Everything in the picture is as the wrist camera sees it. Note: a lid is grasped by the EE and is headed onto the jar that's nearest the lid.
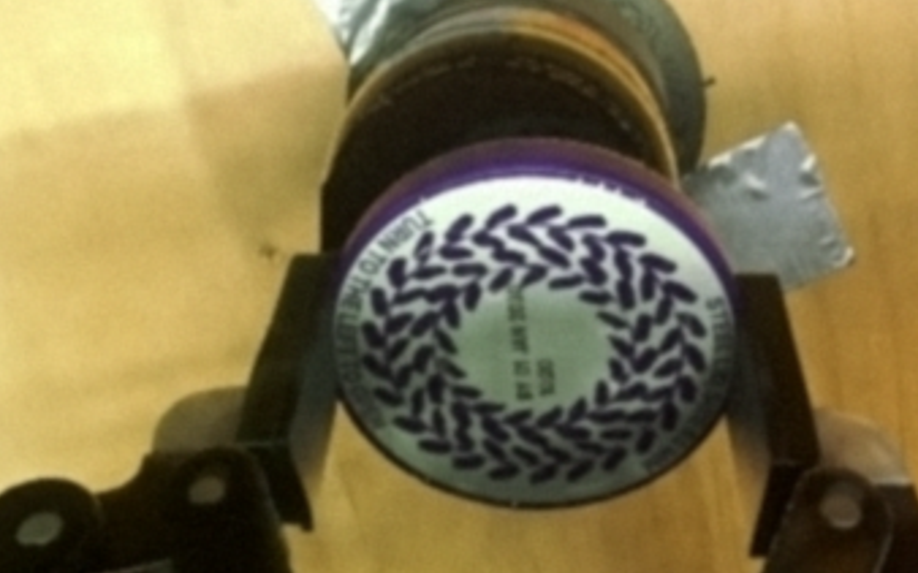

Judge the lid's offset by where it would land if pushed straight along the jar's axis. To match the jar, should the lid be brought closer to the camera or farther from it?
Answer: Closer
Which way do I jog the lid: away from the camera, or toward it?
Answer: toward
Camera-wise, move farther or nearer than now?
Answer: Nearer
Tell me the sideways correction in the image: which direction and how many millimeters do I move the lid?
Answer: Left, 9 mm
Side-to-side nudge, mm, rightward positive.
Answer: -9 mm
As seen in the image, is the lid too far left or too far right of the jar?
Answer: Too far right
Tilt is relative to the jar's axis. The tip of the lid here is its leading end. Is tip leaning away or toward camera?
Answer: toward
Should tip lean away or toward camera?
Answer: away
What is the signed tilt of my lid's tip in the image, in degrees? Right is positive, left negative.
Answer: -2.2°
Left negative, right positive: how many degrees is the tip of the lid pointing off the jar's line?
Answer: -2.2°
